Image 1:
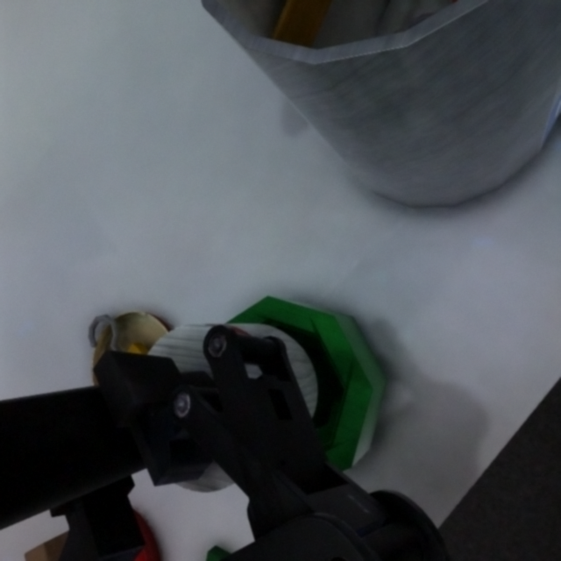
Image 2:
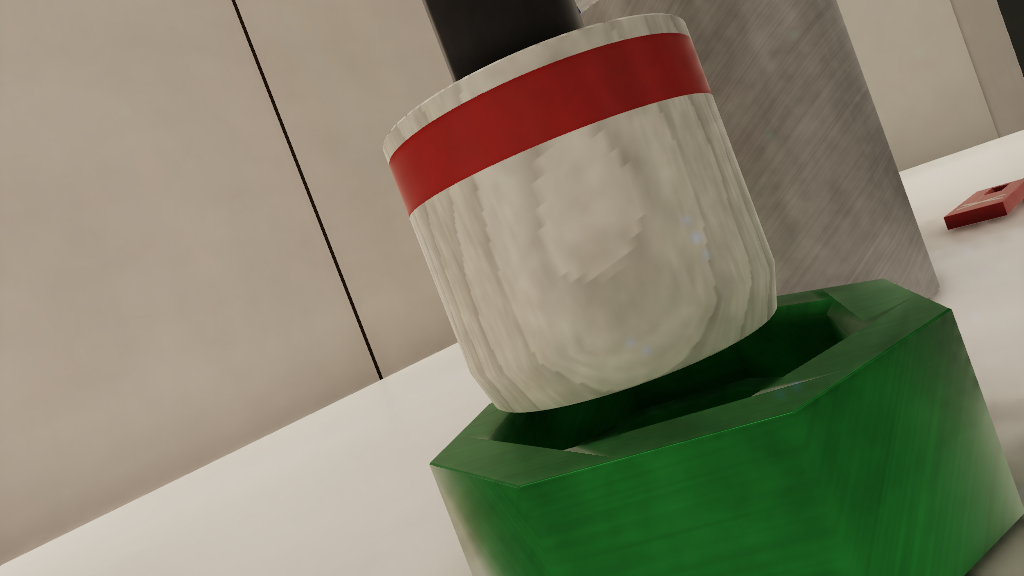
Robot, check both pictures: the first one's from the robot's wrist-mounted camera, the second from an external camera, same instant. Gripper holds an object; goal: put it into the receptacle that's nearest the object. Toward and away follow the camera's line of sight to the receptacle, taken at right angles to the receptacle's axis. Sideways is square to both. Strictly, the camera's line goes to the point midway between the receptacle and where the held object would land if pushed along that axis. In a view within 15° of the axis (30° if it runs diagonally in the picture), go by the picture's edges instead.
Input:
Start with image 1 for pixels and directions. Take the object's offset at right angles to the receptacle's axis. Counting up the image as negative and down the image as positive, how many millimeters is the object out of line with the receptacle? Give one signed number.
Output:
-4 mm
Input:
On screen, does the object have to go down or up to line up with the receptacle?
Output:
Down
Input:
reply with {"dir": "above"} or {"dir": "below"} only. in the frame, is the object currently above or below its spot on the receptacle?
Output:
{"dir": "above"}
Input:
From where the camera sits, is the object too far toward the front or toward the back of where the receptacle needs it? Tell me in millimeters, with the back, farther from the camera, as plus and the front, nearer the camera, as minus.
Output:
+3 mm
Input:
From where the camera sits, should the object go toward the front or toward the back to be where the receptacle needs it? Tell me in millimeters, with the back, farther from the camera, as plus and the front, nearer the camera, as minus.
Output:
-3 mm
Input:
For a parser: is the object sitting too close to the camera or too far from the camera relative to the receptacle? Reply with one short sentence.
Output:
It is too far from the camera.
